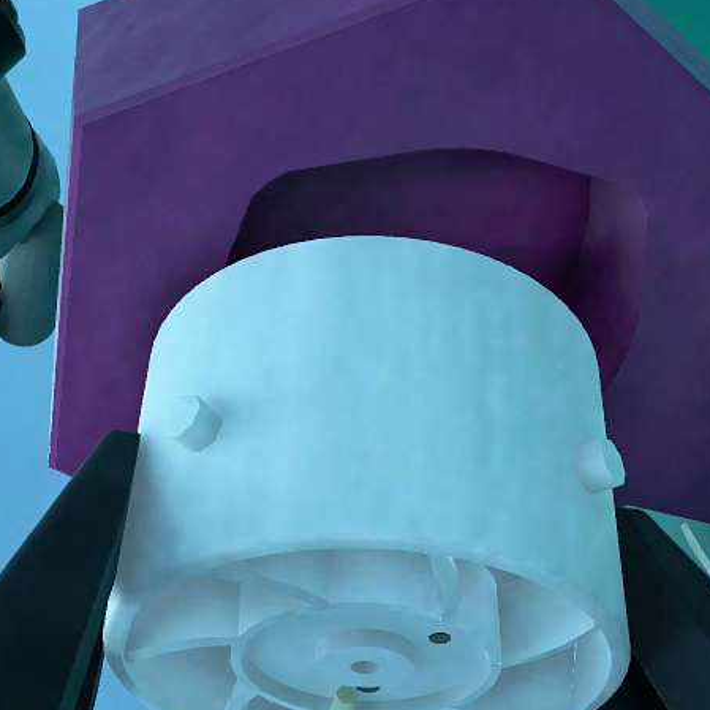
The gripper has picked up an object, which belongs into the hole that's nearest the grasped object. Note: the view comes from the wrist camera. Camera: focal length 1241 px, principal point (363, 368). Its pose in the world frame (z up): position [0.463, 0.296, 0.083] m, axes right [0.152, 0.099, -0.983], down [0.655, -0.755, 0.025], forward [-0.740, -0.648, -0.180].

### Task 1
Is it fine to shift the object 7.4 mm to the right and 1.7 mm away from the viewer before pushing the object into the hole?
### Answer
Not yet. Swing the object's tail end 12 degrees to the right and 8 degrees toward the viewer, pivoting on its leading end. Then make that move, and slide it straight in.

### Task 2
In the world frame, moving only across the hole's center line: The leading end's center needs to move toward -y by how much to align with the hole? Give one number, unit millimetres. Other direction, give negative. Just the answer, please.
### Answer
-0.7

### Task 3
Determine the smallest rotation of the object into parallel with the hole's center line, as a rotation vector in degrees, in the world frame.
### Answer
[0, 9, 11]

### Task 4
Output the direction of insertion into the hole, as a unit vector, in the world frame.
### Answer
[-1.00, 0.00, 0.00]

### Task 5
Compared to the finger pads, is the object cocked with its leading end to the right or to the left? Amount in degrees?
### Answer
0 degrees
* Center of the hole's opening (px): (425, 340)
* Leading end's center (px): (373, 392)
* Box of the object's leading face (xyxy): [149, 237, 598, 510]
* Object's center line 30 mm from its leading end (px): (366, 637)
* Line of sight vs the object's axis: 53 degrees
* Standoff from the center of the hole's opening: 8.1 mm
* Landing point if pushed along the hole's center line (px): (362, 346)
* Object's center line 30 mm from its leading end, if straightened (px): (423, 605)
